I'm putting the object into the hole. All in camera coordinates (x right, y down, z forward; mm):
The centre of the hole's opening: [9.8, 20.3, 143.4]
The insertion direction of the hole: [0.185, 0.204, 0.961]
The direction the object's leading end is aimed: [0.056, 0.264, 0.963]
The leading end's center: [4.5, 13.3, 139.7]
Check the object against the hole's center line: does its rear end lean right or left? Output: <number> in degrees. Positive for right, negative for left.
7

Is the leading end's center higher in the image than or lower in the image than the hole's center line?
higher

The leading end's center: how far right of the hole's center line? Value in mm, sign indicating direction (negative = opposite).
-4.3

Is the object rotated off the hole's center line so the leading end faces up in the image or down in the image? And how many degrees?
3° down
